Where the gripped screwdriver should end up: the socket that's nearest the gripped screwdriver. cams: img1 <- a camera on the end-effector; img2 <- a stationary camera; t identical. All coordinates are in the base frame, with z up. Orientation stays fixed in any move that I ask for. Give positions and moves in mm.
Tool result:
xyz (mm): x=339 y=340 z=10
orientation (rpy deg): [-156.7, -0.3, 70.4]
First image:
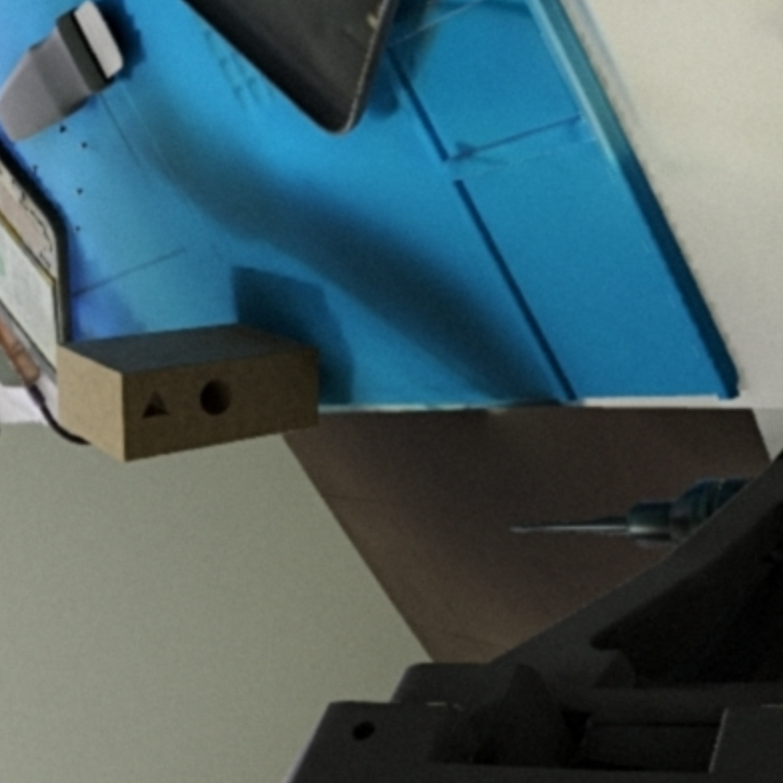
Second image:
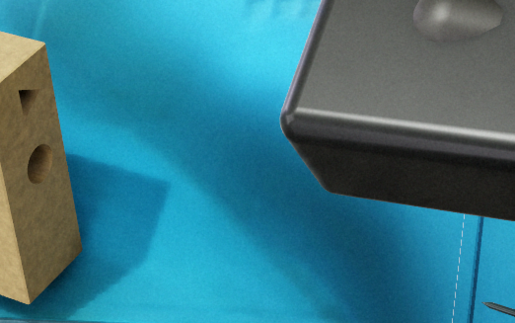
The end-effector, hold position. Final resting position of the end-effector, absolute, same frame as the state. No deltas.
x=339 y=340 z=10
